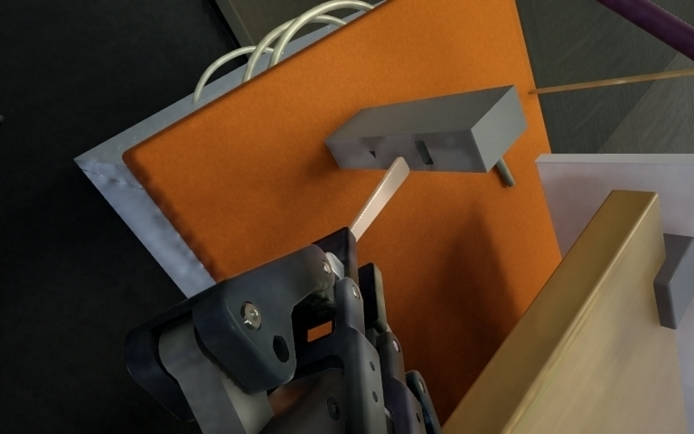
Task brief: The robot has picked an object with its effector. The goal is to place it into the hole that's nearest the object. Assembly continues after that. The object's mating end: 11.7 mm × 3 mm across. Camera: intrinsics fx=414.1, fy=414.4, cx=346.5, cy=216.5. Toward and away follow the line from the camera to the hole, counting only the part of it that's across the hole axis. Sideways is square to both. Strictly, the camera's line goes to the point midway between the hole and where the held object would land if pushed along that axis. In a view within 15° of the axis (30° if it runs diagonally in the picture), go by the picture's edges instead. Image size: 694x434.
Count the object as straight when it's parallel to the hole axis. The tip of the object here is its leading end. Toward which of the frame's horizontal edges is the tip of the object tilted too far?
Toward the top edge
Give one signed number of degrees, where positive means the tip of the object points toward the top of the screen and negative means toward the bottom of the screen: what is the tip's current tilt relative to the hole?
7
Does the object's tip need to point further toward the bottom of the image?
Yes
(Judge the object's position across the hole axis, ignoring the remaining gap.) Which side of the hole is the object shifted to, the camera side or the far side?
The far side, 3.1 mm.
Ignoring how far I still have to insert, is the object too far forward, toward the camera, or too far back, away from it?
It's too far back.
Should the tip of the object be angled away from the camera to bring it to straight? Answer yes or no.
no
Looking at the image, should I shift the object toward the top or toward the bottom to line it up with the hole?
Shift it toward the bottom of the image.
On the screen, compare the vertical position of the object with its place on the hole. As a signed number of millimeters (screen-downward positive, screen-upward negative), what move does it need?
+3.3 mm
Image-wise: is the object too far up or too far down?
Too far up
